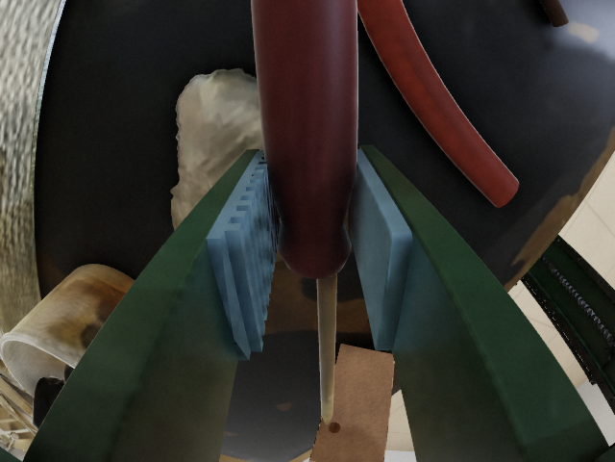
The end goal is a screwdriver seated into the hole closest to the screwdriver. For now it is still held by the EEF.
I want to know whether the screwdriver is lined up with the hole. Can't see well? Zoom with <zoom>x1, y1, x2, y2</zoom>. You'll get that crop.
<zoom>280, 362, 380, 462</zoom>
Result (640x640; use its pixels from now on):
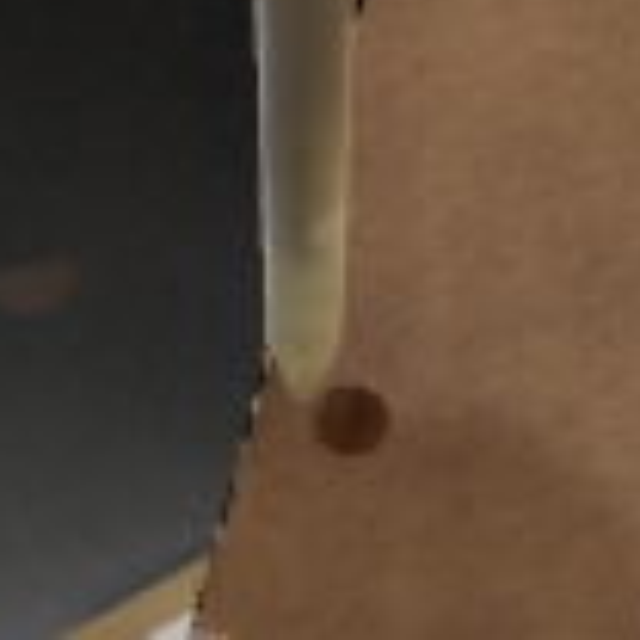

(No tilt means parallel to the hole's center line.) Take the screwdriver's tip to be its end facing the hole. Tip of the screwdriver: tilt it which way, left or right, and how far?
7° to the left

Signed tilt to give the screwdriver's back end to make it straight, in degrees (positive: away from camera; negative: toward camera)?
+6°

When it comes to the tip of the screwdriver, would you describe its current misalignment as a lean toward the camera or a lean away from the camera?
Away
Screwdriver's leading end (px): (303, 390)
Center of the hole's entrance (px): (350, 419)
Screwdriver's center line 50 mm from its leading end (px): (298, 112)
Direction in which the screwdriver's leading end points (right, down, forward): [0.05, 0.84, 0.54]
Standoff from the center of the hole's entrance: 5.4 mm
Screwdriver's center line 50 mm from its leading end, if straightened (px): (403, 77)
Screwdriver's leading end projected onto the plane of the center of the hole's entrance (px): (294, 415)
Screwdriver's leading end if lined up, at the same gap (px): (359, 394)
